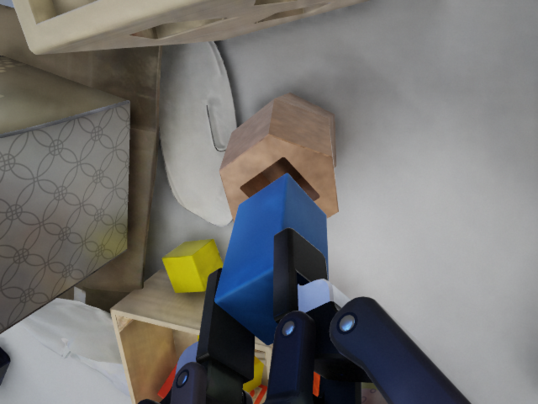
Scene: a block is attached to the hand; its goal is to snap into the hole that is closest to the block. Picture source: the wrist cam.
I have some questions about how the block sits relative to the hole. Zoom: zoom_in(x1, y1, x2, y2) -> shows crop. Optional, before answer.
zoom_in(160, 100, 380, 320)
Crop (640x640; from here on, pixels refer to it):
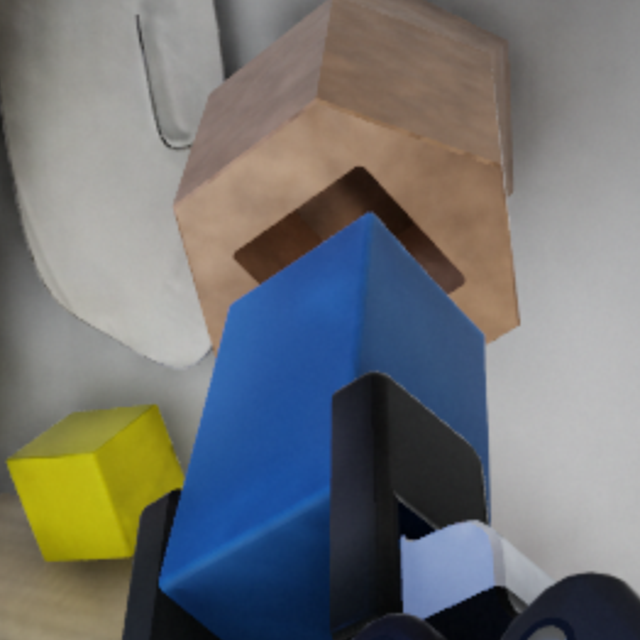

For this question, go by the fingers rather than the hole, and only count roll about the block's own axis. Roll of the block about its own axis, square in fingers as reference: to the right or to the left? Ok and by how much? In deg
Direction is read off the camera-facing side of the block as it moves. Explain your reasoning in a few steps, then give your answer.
Across its leading end, its midline runs from (287, 364) to (431, 273)
Square in the fingers, that would run from (287, 364) to (431, 273)
So it's rolled about 0°
=> 0 deg

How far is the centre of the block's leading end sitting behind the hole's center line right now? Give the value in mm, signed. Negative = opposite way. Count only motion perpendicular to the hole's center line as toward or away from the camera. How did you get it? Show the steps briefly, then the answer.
Leading end at (357, 320), hole at (349, 268)
Gap along the axis ≈ 28.5 mm
Pushed straight in, it lands at (364, 227)
Its miss has a component of 41.8 px toward the viewer
Scale that way ≈ 4.72 px/mm
Offset = 41.8 / 4.72 = 8.9 mm
=> -8.9

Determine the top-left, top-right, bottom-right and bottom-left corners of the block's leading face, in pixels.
(226, 304), (371, 207), (489, 336), (345, 420)

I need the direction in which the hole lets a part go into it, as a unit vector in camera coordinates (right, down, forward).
[0.07, -0.56, 0.82]

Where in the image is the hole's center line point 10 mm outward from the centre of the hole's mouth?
(346, 299)

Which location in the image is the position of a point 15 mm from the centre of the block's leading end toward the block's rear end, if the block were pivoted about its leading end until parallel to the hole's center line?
(353, 378)
